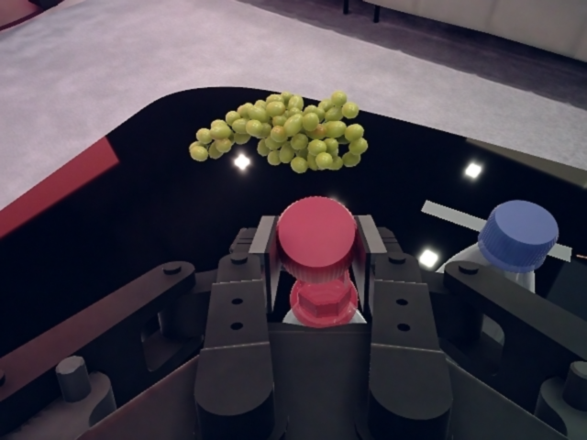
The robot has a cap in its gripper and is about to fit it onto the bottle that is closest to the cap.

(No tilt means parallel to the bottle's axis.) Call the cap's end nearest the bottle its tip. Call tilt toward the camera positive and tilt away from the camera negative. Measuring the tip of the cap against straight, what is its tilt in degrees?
-15°

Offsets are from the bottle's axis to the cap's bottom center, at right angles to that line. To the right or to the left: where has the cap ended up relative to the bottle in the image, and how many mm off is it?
To the left, 2.5 mm
